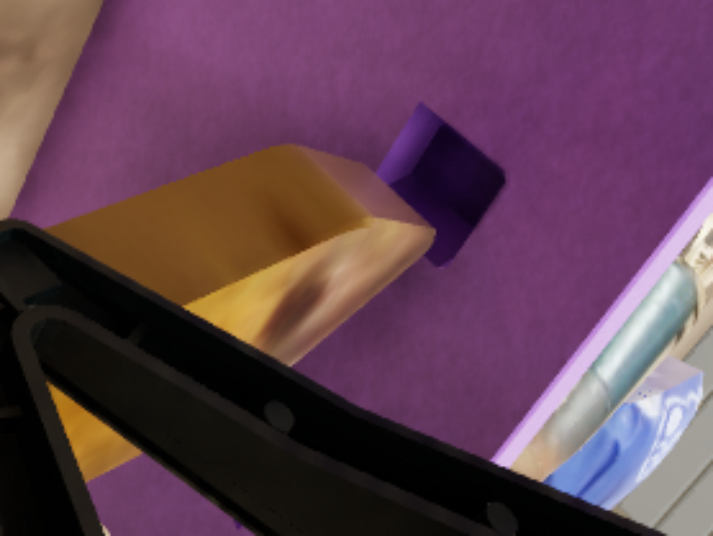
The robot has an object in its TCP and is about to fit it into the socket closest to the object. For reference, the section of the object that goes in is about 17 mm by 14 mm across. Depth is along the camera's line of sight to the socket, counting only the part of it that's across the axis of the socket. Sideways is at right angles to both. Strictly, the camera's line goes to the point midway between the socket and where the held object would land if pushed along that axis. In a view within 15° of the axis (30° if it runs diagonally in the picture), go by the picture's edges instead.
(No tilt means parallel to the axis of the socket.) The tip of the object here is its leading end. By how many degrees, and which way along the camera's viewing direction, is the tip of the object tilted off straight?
5° toward the camera
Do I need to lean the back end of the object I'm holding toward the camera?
Yes.
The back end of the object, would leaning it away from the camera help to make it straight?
No
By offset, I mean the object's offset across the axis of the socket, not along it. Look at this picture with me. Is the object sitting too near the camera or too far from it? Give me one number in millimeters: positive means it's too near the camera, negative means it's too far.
-2.6 mm
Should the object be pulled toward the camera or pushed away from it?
pulled
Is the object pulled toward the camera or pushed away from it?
pushed
